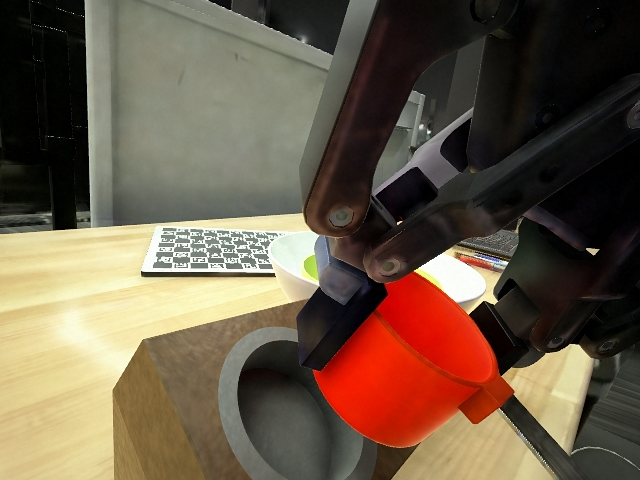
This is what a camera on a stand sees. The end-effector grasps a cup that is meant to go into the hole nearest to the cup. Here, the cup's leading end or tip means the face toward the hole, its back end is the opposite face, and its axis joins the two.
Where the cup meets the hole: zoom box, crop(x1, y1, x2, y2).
crop(150, 180, 450, 480)
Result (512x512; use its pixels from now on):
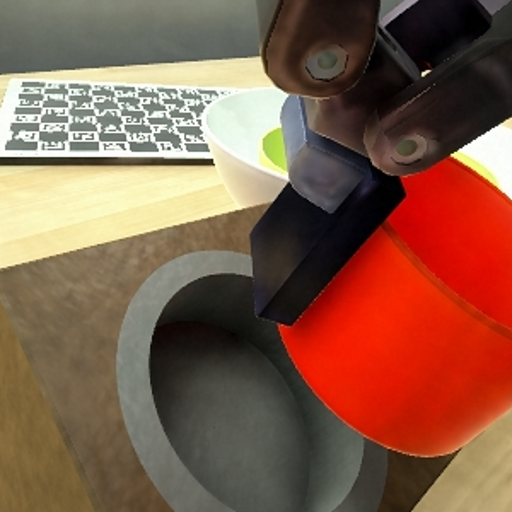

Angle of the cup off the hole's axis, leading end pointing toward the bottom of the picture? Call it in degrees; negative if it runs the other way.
5

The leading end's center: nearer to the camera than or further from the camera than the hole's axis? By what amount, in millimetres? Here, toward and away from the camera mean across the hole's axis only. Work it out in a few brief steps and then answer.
Leading end at [371, 340], hole at [264, 381]
Gap along the axis ≈ 20.0 mm
Pushed straight in, it lands at [316, 387]
Its miss has a component of 39.4 px further from the camera
Scale that way ≈ 3.28 px/mm
Offset = 39.4 / 3.28 = 12.0 mm
Answer: further, 12.0 mm
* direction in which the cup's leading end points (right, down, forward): [-0.50, 0.76, 0.41]
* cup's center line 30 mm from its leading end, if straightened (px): [469, 258]
